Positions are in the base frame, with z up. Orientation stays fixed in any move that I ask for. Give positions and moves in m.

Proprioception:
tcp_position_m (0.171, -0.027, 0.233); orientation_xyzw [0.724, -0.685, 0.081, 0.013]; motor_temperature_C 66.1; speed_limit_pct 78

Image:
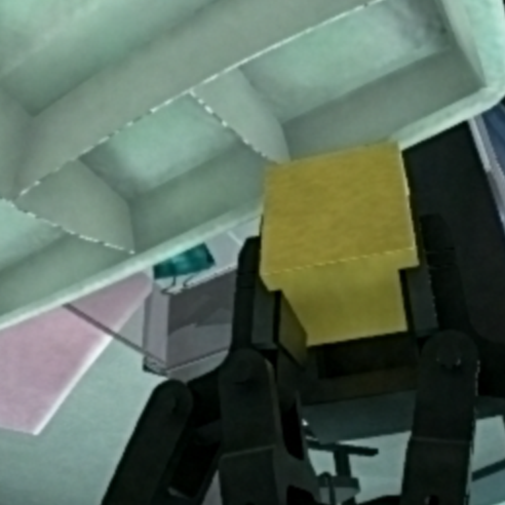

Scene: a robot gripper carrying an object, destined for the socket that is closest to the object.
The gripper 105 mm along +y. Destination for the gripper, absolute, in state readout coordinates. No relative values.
(0.171, 0.078, 0.233)
